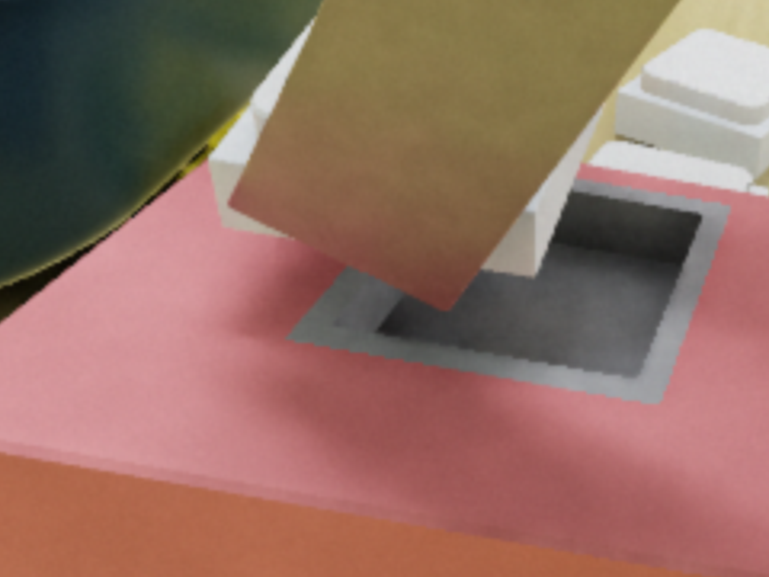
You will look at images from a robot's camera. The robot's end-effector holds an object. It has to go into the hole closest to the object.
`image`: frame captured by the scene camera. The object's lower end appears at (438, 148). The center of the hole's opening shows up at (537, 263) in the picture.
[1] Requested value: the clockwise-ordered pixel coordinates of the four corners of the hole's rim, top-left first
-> (458, 170), (703, 214), (637, 379), (330, 325)
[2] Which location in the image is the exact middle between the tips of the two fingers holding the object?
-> (446, 94)
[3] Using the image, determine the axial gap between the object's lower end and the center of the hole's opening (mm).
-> 14
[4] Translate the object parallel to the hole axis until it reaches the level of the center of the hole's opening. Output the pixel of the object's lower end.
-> (435, 250)
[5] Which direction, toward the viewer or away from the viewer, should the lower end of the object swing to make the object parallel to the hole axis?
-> toward
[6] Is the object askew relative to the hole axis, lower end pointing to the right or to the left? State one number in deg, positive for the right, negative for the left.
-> 3
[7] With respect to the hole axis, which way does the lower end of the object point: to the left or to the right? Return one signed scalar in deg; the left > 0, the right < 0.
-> -3
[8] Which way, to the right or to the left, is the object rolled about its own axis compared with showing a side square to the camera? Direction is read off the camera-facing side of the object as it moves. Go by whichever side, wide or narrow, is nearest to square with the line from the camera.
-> left
